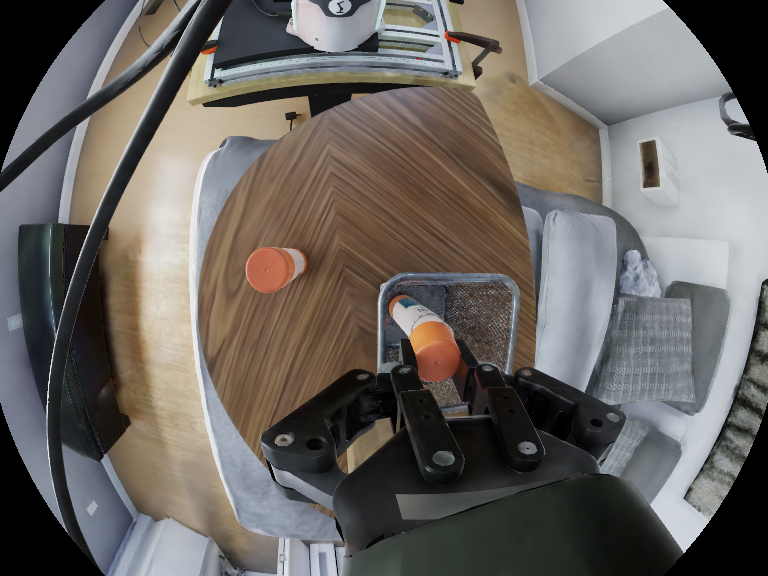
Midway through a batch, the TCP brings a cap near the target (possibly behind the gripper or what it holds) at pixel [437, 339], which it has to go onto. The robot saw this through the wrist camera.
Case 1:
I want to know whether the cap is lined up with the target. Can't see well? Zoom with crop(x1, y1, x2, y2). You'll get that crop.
crop(380, 290, 500, 410)
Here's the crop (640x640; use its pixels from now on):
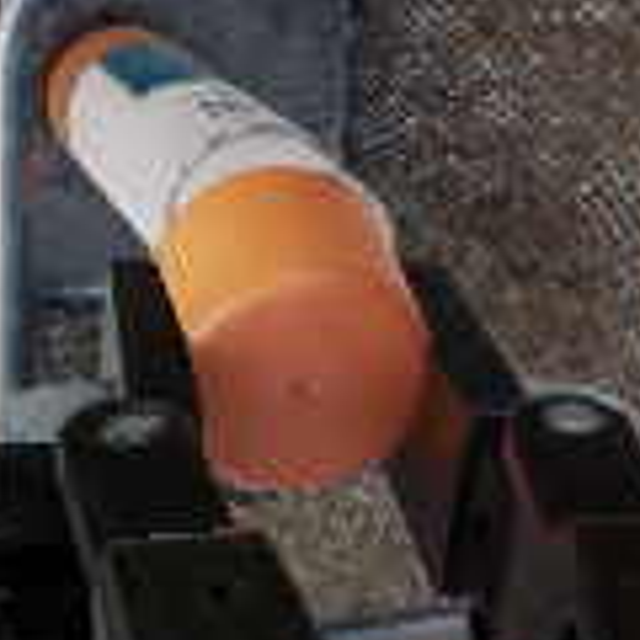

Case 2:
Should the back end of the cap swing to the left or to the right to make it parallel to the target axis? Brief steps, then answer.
Leading end at (268,273)
20 mm back along its center line: (299,367)
If it were straight, that would be at (332,333)
The difference has a component of 29.7 px to the left
At about 9.08 px/mm, that's 29.7 / 9.08 = 3.3 mm
Its back end leans asin(3.3 / 20) = 9° that way, so its leading end points to the right
Answer: Right

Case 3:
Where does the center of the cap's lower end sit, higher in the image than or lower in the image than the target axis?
Higher

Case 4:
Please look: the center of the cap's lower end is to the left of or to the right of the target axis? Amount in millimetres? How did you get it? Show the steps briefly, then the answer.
Leading end at (268,273), target at (307,264)
Gap along the axis ≈ 11.1 mm
Pushed straight on, it lands at (238,245)
Its miss has a component of 70.5 px to the left
Scale that way ≈ 7.66 px/mm
Offset = 70.5 / 7.66 = 9.2 mm
Answer: Left, 9.2 mm

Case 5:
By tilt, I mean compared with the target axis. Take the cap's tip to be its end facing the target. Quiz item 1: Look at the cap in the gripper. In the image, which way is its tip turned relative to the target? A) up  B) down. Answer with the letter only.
A

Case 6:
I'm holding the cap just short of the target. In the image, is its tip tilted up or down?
Up

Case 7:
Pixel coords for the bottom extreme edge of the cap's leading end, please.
(259,374)

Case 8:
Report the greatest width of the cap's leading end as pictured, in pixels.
241 px

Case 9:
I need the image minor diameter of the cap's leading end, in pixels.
204 px

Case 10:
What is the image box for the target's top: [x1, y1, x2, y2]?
[216, 170, 395, 352]

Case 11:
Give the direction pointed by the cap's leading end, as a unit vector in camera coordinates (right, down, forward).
[-0.01, -0.31, 0.95]

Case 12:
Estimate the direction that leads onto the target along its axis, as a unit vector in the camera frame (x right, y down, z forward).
[-0.18, -0.13, 0.98]
